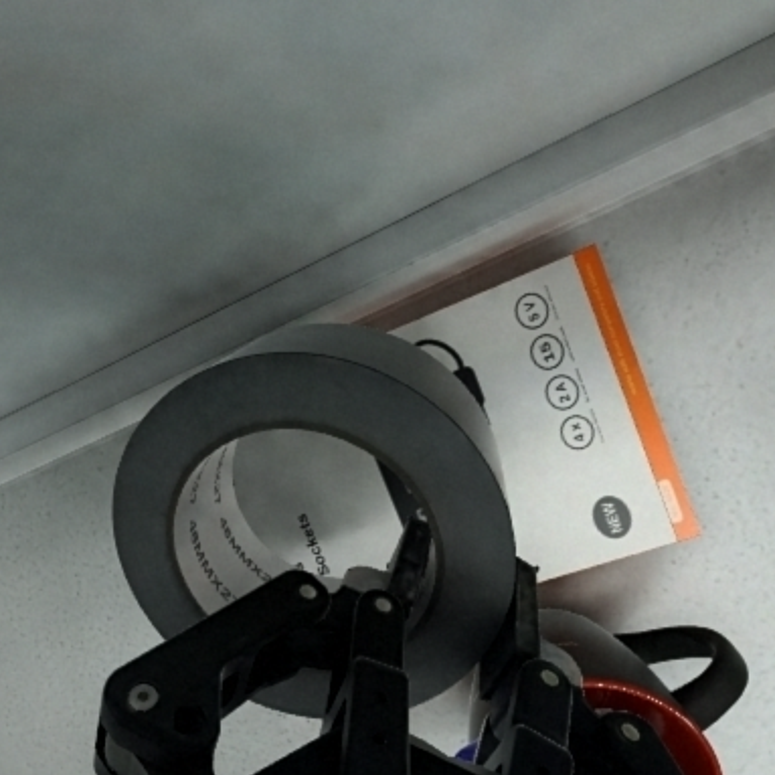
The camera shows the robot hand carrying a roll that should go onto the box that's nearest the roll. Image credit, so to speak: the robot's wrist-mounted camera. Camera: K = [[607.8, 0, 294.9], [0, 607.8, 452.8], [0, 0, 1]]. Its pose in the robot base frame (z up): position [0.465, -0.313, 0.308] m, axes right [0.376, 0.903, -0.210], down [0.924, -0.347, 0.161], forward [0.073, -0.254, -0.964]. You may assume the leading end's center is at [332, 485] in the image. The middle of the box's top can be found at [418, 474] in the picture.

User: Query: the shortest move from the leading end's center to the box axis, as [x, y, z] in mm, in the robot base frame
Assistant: [16.0, 25.4, 0.0]
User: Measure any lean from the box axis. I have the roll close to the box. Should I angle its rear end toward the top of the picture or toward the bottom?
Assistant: Top
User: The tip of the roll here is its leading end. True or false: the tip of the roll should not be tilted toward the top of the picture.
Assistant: True
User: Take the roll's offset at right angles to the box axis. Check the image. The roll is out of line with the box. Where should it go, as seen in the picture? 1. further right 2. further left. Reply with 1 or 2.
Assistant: 1
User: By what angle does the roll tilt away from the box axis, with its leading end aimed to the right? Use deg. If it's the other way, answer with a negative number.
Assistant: 2.3
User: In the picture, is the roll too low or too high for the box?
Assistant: It's too high in the picture.
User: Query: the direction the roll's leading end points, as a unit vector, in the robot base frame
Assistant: [-0.16, 0.11, -0.98]
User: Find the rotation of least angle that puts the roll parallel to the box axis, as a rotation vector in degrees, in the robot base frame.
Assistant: [-6, -9, 0]
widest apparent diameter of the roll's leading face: 327 px
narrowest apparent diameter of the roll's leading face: 293 px
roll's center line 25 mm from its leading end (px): [317, 516]
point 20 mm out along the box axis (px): [417, 483]
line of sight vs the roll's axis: 26.0 degrees
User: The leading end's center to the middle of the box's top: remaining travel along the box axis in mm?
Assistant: Unclear when looking along the axis: about 37 to 65 mm. A look from the side would help.
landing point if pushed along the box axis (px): [350, 460]
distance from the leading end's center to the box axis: 30.1 mm
